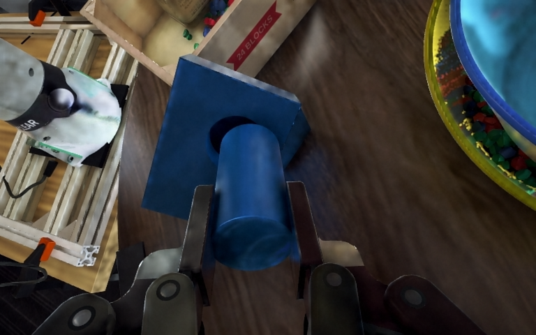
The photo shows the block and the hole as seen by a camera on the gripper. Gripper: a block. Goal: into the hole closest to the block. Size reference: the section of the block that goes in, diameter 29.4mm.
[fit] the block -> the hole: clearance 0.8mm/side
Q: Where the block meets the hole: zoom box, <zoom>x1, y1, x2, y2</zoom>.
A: <zoom>110, 60, 340, 290</zoom>
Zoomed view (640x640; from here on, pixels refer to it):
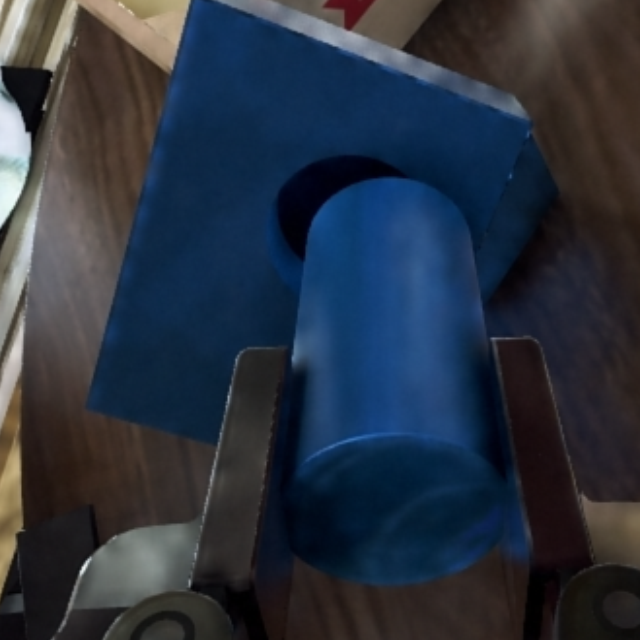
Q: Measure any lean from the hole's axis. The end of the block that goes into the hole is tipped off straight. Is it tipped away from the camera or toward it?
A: toward
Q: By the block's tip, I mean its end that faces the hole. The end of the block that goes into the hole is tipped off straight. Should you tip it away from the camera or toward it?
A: away
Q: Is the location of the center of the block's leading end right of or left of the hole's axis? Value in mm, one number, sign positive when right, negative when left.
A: 7
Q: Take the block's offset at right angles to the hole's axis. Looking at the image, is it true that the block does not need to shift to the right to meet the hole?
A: Yes
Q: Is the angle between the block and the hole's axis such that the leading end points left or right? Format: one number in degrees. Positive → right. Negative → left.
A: -2
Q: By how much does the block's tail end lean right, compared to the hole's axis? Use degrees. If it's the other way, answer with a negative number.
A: 2
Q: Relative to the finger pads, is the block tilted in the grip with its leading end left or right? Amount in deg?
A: 0 degrees
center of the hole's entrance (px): (351, 237)
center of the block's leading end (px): (389, 247)
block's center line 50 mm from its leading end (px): (394, 457)
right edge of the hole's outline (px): (435, 243)
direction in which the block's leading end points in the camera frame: [-0.06, -0.61, 0.79]
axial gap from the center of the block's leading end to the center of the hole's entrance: 4 mm
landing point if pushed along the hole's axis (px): (389, 240)
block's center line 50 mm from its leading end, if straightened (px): (389, 385)
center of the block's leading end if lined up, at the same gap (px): (350, 245)
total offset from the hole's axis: 7 mm
